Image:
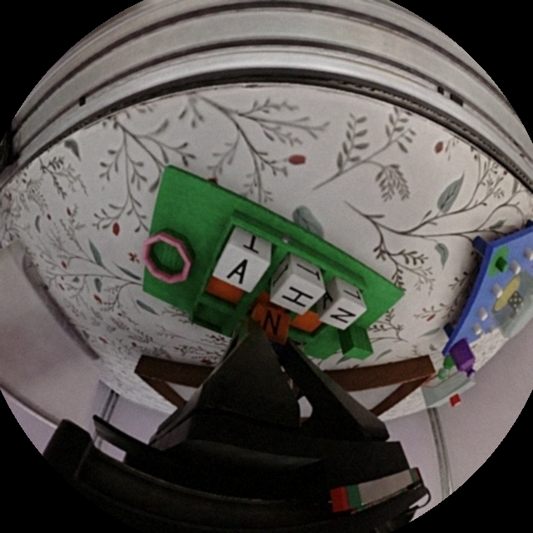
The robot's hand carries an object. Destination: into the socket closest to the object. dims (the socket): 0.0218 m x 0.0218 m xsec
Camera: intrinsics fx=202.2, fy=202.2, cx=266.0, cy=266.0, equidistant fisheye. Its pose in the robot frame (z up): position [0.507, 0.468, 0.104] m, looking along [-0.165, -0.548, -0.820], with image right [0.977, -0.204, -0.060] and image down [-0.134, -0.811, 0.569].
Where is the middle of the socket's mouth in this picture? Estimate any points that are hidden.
(269, 310)

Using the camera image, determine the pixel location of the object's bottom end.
(268, 317)

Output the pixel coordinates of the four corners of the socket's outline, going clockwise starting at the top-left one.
(261, 290), (296, 305), (276, 326), (244, 314)

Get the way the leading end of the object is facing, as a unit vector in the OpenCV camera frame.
[0.21, -0.60, 0.77]

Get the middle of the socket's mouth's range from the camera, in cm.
12.5 cm

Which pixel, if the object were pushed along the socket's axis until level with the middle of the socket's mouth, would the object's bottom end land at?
(269, 309)

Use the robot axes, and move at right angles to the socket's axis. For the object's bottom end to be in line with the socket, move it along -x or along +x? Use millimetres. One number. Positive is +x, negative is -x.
0.0

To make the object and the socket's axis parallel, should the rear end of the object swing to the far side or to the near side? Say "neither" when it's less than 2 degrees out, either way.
near side

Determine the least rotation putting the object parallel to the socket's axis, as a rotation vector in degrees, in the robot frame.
[-1, 9, 0]

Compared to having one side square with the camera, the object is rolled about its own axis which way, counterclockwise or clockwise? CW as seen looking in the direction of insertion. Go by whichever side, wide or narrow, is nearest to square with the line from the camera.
clockwise

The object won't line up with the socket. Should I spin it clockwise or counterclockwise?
Spin it 6° clockwise.

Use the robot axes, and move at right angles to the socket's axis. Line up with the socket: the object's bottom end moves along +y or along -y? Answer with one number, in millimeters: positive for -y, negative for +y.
+0.4

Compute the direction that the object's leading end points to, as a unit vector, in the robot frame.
[0.16, 0.03, -0.99]

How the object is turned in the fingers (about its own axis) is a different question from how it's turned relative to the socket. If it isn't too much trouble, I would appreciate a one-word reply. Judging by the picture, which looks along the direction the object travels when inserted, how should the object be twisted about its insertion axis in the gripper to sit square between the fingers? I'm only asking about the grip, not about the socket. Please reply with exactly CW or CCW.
CW

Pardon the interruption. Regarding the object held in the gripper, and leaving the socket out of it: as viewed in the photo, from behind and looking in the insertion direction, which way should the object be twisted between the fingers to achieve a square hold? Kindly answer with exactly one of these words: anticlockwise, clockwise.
clockwise

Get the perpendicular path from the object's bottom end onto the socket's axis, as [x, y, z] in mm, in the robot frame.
[0.0, -0.4, 0.0]

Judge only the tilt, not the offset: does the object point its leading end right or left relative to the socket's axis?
right

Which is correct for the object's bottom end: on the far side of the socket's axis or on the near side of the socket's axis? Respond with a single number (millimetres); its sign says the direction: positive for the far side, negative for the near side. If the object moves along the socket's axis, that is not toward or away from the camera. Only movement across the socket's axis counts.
-0.4
